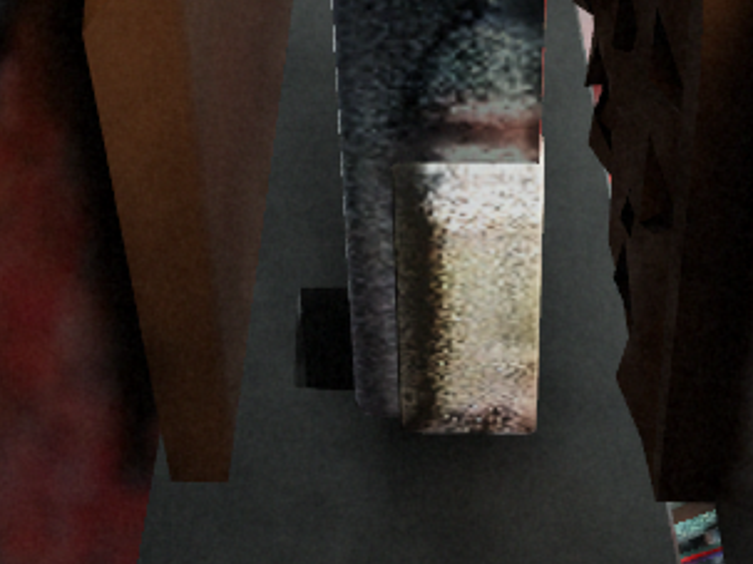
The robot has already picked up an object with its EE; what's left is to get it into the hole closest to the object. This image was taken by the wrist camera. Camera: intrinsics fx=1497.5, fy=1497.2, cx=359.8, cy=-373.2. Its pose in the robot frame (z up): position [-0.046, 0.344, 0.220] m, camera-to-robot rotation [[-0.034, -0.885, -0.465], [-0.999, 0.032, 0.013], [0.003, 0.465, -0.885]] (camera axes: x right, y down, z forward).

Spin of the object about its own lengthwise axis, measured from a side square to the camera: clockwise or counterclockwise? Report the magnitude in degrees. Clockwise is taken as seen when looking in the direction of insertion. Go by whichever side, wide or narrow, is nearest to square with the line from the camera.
0°

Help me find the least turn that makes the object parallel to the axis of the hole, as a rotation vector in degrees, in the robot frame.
[0, 0, 0]
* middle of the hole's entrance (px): (384, 336)

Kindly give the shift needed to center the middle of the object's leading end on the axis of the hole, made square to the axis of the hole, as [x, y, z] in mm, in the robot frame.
[0.0, 4.9, -5.2]

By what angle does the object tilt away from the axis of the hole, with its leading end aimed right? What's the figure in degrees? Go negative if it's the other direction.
0
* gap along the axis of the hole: 0.6 mm
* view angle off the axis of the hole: 37°

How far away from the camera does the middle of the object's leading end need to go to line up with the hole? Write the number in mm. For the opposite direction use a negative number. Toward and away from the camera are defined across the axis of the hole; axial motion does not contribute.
+5.2

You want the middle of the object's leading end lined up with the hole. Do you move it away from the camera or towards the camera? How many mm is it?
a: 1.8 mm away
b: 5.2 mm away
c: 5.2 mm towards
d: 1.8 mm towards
b

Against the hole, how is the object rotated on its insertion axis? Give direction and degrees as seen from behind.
Clockwise 2°
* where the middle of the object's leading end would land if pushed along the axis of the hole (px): (448, 393)
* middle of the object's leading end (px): (448, 388)

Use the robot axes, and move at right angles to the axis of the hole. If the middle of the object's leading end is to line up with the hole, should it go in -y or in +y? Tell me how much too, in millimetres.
4.9 mm +y

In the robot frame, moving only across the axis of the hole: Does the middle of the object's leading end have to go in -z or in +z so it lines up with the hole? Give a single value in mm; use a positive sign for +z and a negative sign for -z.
-5.2
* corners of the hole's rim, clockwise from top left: (297, 288), (469, 284), (477, 387), (293, 391)
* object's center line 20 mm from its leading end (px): (446, 205)
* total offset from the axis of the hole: 7.2 mm
